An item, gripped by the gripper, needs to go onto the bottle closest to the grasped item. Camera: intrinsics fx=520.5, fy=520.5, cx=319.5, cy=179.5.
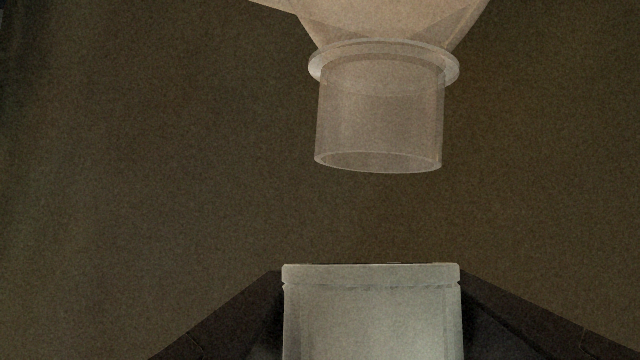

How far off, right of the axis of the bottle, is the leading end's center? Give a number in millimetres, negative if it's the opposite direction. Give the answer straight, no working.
0
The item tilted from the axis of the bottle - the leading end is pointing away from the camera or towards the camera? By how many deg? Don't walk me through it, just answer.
0 degrees
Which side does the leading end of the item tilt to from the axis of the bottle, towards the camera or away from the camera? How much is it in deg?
0 degrees
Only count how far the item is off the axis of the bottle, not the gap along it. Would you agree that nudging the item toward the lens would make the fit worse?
Yes
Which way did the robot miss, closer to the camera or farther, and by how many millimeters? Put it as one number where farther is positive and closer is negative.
-3 mm
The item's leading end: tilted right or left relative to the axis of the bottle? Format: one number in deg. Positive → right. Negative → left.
-5
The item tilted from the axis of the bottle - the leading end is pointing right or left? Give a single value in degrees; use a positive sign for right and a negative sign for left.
-5
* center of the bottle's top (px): (376, 163)
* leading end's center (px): (369, 263)
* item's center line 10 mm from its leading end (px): (370, 318)
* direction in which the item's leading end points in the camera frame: [-0.01, -0.99, 0.15]
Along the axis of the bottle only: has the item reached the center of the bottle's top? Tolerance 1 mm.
no
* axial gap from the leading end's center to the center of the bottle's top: 19 mm
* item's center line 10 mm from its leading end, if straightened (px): (365, 318)
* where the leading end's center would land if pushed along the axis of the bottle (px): (375, 160)
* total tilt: 5 degrees
